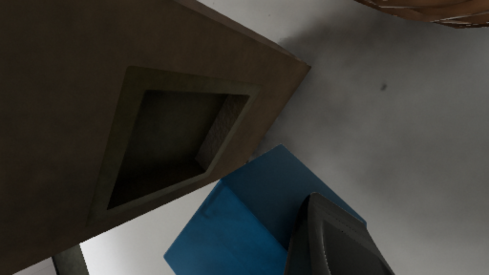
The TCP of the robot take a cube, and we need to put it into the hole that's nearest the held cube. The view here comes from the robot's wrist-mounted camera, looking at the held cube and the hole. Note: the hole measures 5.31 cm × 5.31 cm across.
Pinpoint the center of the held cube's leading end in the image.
[227, 193]

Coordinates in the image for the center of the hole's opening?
[186, 146]

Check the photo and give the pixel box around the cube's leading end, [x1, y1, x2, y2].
[161, 142, 281, 256]

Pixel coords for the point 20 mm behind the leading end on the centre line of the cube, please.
[260, 229]

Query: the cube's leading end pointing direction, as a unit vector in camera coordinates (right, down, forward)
[-0.69, -0.67, 0.26]

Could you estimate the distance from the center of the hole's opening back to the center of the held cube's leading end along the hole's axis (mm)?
24

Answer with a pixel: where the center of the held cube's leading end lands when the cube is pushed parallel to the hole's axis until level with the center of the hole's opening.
[194, 157]

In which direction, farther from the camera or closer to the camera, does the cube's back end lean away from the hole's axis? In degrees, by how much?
5° farther

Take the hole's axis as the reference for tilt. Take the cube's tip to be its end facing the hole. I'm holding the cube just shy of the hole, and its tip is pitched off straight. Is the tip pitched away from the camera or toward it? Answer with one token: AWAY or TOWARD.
TOWARD

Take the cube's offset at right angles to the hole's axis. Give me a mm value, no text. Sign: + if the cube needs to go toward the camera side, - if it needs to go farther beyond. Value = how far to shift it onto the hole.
13

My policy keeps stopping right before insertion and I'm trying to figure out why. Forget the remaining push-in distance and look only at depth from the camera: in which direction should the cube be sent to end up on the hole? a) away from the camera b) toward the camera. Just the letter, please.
b
